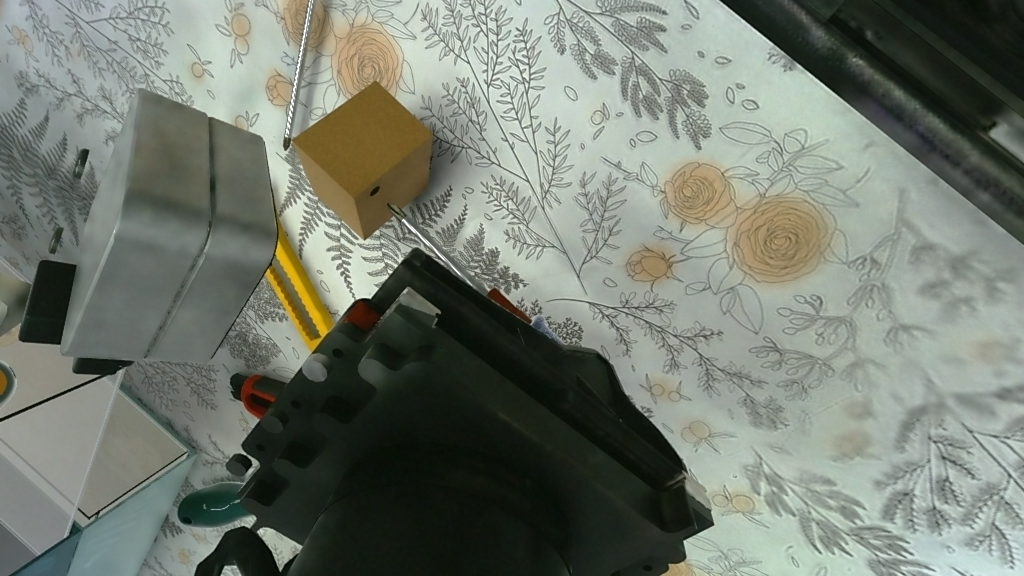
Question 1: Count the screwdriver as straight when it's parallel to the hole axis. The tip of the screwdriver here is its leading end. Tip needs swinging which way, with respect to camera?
Away from the camera.

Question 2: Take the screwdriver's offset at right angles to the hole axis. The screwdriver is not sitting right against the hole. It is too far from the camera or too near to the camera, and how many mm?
Too far from the camera, by 2 mm.

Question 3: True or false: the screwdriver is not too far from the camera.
False

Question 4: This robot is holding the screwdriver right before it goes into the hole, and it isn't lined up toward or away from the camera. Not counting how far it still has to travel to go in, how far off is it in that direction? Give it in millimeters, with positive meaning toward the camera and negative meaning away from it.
-2 mm
